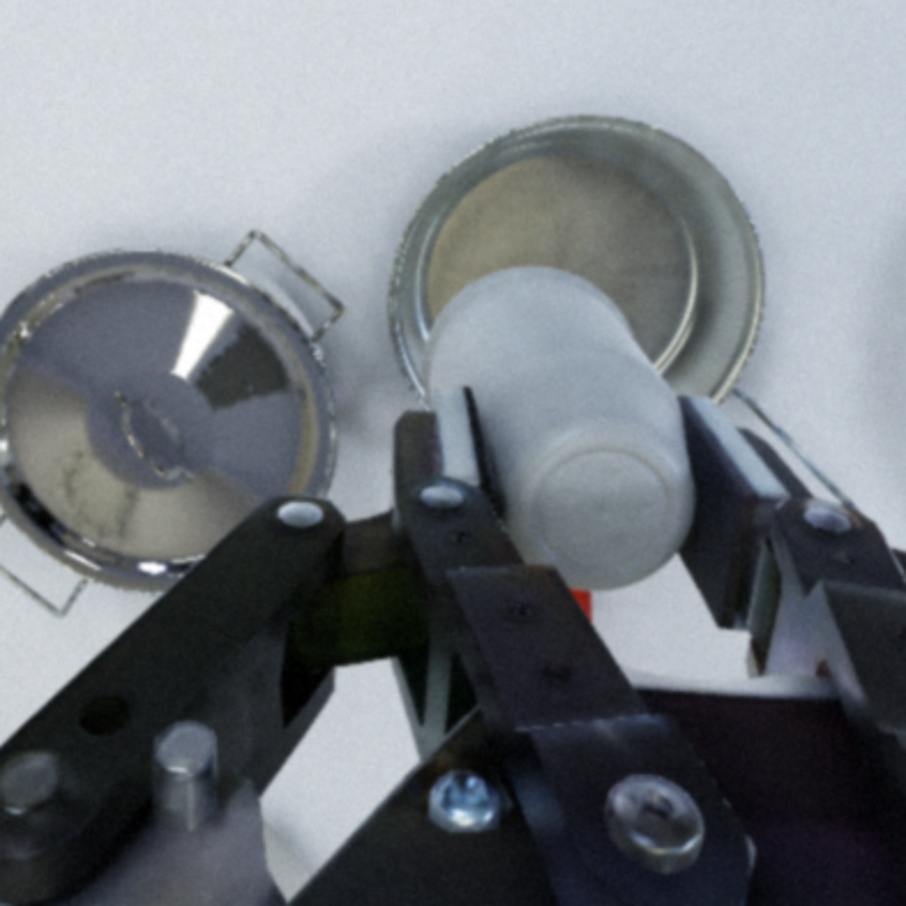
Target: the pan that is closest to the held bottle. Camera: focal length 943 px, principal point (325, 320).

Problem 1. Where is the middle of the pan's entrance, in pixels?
(574, 305)
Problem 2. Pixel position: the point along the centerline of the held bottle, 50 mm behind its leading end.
(572, 455)
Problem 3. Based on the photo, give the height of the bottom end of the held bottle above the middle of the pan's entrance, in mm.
49.0 mm
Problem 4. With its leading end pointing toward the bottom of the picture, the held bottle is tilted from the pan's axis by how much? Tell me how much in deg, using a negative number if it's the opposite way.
+1
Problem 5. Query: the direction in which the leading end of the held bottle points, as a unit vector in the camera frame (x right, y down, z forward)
[0.06, -0.24, 0.97]
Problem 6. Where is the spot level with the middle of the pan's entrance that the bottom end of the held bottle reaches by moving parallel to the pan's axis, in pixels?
(498, 313)
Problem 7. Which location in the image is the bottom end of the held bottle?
(526, 368)
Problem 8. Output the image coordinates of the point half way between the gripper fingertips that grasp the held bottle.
(560, 438)
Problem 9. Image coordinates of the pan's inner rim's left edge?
(396, 303)
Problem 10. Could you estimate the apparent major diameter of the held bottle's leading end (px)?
213 px
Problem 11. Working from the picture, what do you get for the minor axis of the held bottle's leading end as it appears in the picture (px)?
199 px
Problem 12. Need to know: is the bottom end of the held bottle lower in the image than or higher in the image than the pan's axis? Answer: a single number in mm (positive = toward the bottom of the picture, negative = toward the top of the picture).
+2.4
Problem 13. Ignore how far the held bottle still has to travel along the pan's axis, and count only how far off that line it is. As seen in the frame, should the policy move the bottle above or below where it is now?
Above
